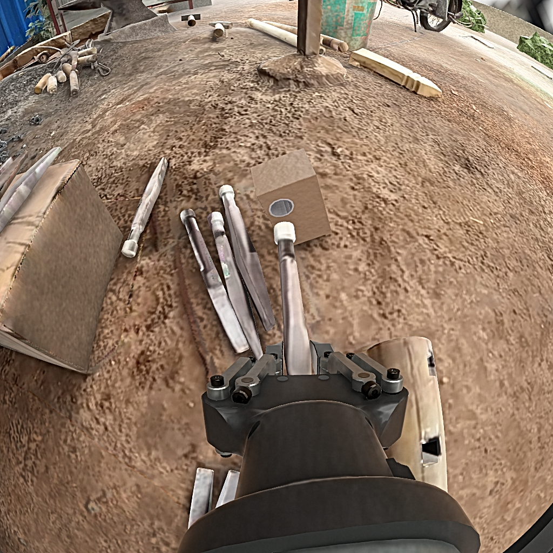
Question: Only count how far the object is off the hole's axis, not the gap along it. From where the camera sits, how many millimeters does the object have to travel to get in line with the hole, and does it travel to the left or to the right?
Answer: 3 mm, to the right

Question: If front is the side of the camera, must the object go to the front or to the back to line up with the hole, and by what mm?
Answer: To the front, 6 mm.

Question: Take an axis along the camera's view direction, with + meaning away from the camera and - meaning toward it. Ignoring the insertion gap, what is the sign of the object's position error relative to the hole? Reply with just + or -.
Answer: +

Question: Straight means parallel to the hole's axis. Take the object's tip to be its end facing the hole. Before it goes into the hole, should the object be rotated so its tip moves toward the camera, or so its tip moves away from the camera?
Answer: It should be rotated so its tip moves away from the camera.

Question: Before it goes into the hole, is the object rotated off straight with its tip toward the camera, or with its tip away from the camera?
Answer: It's rotated with its tip toward the camera.

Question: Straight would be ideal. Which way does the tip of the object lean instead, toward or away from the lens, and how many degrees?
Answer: Toward the lens, 2°

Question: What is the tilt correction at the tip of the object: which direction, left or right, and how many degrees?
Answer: Left, 8°
